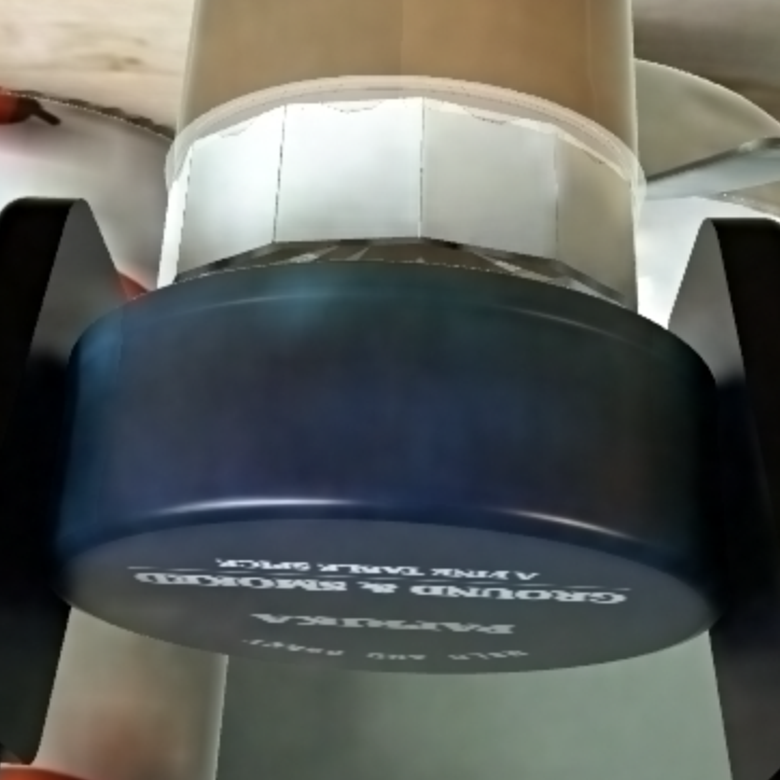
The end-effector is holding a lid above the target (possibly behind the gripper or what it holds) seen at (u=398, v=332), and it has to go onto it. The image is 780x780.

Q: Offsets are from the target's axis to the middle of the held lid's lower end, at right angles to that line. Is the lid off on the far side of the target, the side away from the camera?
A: No
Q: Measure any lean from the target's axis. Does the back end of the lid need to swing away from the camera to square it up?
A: Yes
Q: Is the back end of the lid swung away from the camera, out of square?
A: No
